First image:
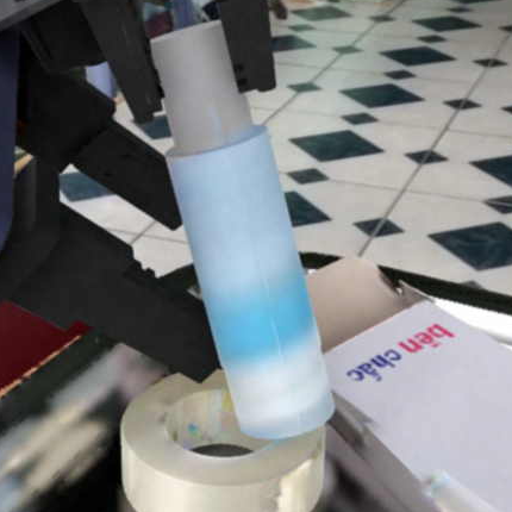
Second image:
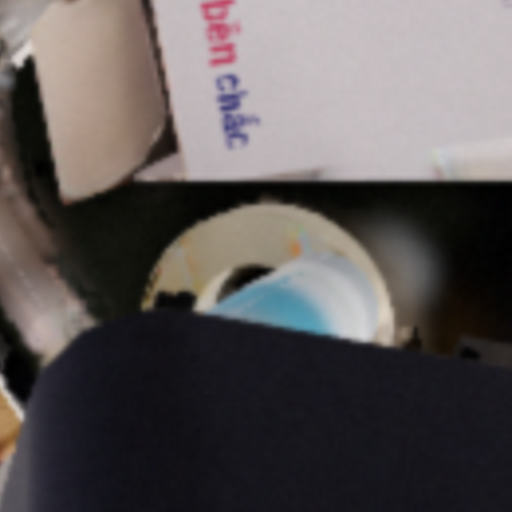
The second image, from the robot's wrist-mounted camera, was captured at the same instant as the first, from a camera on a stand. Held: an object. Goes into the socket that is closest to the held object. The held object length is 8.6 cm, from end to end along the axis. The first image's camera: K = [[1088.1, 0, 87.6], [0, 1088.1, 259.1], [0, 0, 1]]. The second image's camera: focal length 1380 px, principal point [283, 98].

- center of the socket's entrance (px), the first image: [222, 421]
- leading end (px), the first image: [286, 415]
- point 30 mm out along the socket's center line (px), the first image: [224, 308]
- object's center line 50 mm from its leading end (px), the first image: [230, 200]
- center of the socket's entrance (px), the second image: [258, 334]
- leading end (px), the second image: [326, 305]
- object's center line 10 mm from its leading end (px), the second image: [302, 323]
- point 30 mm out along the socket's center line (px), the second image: [215, 366]
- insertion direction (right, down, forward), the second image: [0.23, -0.02, 0.97]
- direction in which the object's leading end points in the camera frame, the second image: [0.46, -0.18, 0.87]
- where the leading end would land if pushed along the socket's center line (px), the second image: [336, 297]
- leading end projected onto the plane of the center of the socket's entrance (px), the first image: [284, 451]
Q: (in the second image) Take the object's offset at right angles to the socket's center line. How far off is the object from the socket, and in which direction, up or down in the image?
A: 8 mm up
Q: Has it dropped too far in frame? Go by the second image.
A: No
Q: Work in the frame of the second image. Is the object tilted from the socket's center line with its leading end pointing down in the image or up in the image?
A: up
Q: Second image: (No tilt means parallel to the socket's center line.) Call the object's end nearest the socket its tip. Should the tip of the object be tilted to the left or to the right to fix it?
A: The tip should be tilted to the left.
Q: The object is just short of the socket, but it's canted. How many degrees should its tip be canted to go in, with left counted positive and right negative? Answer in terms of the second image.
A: +15°
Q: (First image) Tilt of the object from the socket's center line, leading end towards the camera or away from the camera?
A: towards
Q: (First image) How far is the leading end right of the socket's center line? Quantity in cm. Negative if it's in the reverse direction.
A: 1.4
